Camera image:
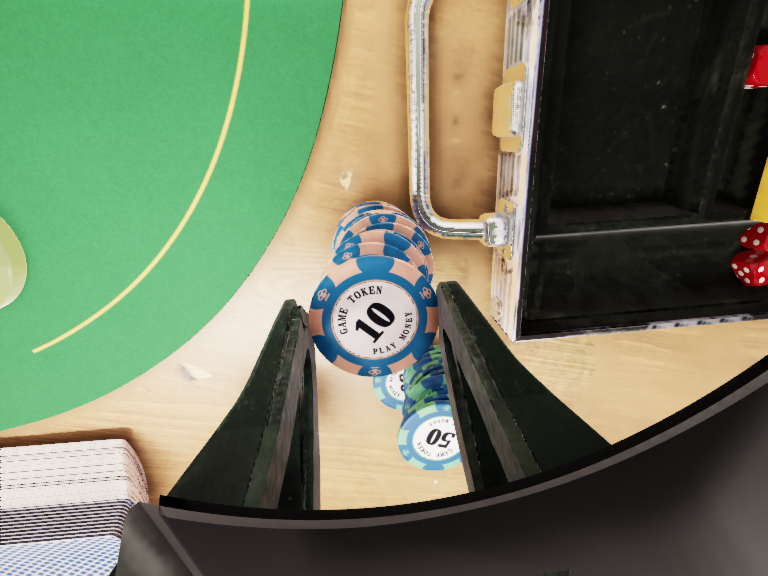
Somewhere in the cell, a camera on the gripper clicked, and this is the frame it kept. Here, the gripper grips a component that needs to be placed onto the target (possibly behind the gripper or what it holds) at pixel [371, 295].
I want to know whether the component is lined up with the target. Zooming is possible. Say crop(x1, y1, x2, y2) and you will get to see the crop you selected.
crop(240, 130, 480, 370)
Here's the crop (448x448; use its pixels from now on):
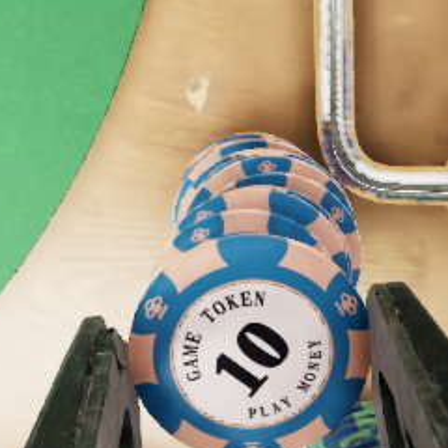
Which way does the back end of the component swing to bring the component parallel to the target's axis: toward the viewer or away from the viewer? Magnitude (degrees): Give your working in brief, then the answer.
If it were straight, the component would be seen about 26° from end-on
It's seen about 24° from end-on
Its back end leans 26 - 24 = 2° toward the viewer, so its leading end points away from the viewer
Final answer: away, 2 degrees
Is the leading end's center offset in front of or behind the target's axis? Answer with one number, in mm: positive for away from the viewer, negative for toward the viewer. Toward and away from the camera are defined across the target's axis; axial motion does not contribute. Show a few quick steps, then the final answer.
Leading end at [251, 348], target at [245, 308]
Gap along the axis ≈ 26.9 mm
Pushed straight on, it lands at [243, 290]
Its miss has a component of 17.9 px toward the viewer
Scale that way ≈ 4.59 px/mm
Offset = 17.9 / 4.59 = 3.9 mm
Final answer: -3.9
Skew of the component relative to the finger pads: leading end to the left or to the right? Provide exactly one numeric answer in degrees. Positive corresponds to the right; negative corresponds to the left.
-1
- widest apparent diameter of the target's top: 197 px
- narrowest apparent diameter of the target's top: 181 px
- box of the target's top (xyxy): [146, 213, 342, 394]
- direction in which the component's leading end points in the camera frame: [-0.08, -0.34, 0.94]
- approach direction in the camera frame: [-0.08, -0.36, 0.93]
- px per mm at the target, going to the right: 4.9
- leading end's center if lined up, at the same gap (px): [254, 369]
